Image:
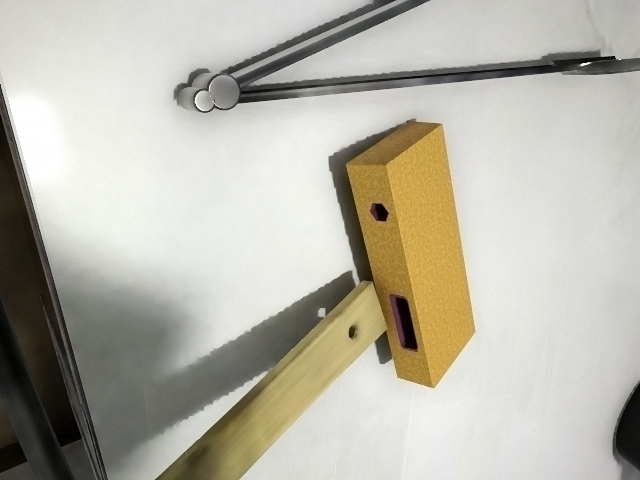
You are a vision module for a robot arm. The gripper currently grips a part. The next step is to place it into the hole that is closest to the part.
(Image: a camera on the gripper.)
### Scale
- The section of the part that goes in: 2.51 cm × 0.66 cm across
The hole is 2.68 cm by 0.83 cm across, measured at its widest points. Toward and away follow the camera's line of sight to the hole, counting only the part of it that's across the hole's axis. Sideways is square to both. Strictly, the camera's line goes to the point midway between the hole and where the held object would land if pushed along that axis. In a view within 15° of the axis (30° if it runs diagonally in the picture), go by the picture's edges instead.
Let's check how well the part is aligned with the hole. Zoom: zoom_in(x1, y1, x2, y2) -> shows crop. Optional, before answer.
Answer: zoom_in(240, 170, 540, 470)
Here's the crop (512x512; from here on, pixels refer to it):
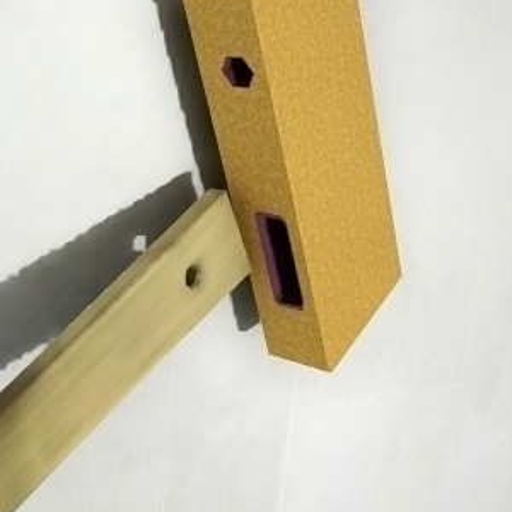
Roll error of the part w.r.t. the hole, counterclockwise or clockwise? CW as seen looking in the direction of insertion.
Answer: counterclockwise
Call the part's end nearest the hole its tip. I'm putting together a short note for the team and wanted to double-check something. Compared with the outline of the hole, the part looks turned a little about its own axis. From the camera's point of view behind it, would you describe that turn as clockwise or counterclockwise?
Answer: Counterclockwise
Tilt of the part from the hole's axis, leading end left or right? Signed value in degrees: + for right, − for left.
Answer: 0.4
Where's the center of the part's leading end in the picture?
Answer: x=232, y=229
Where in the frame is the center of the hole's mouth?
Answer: x=280, y=262
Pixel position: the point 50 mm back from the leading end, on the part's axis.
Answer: x=106, y=354
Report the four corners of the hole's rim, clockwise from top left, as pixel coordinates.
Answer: x=255, y=215, x=284, y=220, x=303, y=307, x=275, y=300
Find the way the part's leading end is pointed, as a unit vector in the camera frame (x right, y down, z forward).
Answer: [0.62, -0.48, 0.62]
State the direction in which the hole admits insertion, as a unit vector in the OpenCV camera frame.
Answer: [0.61, -0.47, 0.64]
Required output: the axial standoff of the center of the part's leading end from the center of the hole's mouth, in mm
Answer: 2 mm
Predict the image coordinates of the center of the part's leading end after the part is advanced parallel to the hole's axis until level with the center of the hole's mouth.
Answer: x=236, y=224
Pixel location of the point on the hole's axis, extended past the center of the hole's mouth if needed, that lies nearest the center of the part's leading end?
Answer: x=275, y=266
